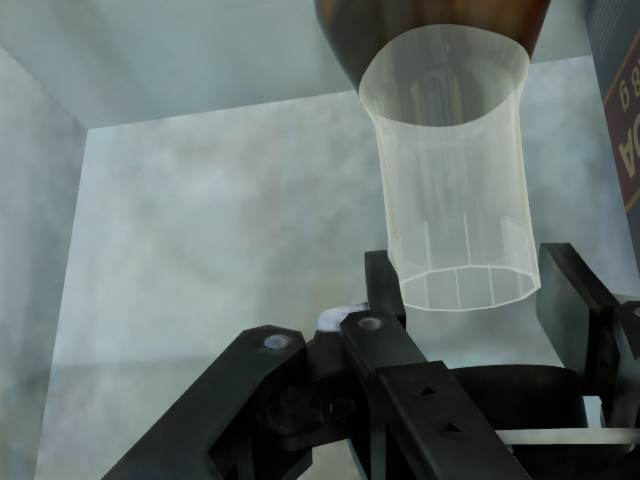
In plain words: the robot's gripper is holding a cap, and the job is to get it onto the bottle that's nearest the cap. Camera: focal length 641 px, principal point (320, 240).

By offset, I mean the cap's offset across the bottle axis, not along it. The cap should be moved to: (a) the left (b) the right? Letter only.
a
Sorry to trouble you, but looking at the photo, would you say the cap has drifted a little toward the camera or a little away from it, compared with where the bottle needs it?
away
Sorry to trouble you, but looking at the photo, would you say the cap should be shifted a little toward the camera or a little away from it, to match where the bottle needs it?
toward
